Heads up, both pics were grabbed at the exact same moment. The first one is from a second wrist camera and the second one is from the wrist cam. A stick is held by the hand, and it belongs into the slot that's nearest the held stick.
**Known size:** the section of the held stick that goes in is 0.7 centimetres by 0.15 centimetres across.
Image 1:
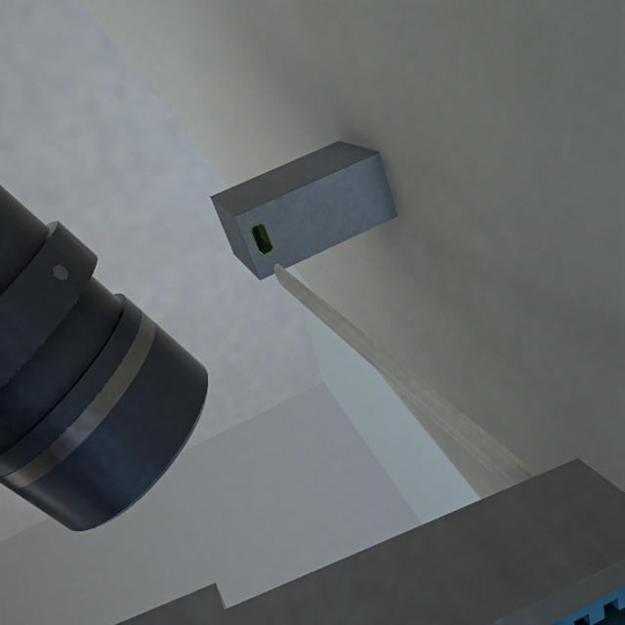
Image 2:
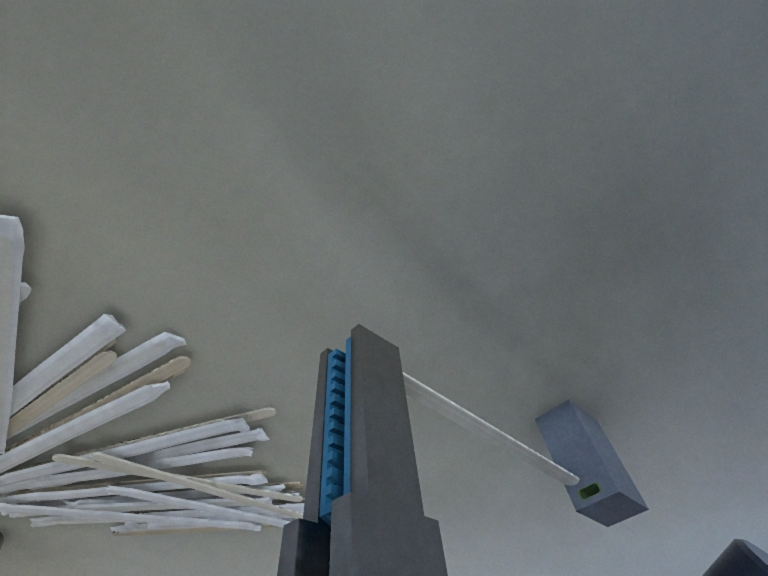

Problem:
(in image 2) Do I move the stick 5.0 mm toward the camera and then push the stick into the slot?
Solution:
Not yet. That move goes the wrong way. Twist the stick 4° counterclockwise, as seen from its rear end. Shift the stick 5.0 mm away from the camera. Then push it straight in.
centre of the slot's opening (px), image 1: [262, 239]
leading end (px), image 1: [277, 272]
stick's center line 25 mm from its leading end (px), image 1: [306, 297]
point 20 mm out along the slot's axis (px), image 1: [280, 254]
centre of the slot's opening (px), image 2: [589, 491]
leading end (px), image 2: [574, 482]
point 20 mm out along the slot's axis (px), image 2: [570, 480]
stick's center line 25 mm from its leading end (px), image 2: [546, 466]
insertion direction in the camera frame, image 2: [0.71, 0.50, 0.49]
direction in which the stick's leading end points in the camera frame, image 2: [0.71, 0.51, 0.48]
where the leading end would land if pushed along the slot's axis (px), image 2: [598, 496]
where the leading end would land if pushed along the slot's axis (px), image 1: [254, 252]
